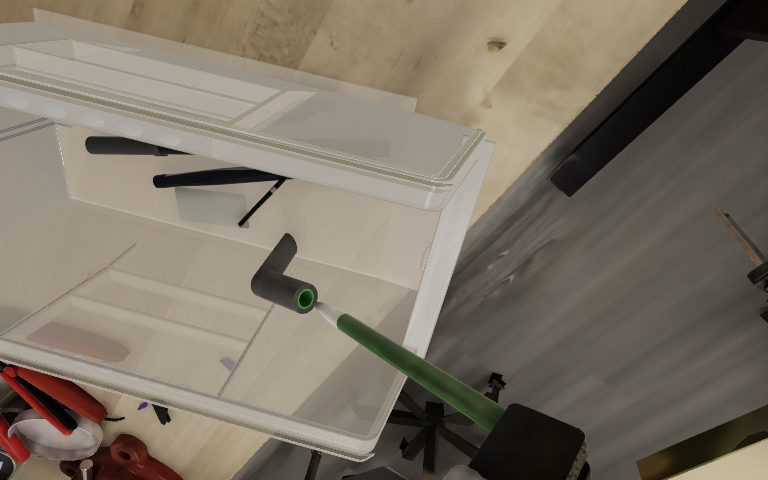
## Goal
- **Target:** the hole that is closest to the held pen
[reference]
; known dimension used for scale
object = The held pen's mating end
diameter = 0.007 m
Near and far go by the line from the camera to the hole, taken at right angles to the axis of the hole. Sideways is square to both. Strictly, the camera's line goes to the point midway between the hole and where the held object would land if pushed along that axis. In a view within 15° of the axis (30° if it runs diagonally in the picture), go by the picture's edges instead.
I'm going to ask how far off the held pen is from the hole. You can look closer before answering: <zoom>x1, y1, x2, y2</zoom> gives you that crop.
<zoom>280, 250, 380, 350</zoom>
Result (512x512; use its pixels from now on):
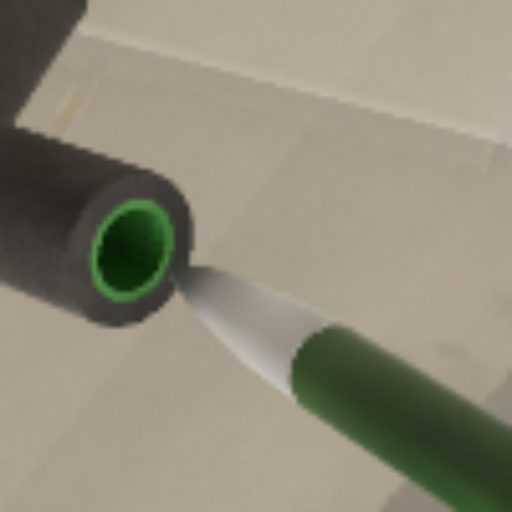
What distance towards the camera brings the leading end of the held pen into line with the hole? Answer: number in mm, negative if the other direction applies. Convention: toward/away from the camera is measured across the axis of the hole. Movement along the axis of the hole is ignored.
+4.5
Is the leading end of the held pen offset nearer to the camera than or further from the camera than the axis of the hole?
Further
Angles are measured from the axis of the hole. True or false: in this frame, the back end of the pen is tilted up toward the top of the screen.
False
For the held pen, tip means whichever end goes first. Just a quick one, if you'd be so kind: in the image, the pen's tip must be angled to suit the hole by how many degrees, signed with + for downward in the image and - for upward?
+6°
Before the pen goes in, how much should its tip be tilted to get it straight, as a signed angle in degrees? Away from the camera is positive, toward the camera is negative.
-11°
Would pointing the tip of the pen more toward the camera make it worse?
No
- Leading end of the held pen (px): [174, 270]
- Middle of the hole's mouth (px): [132, 250]
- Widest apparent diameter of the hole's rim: 87 px
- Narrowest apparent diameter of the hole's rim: 64 px
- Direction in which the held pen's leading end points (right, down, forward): [-0.57, -0.18, 0.80]
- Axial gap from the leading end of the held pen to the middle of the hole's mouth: 2.3 mm
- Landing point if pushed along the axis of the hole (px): [160, 264]
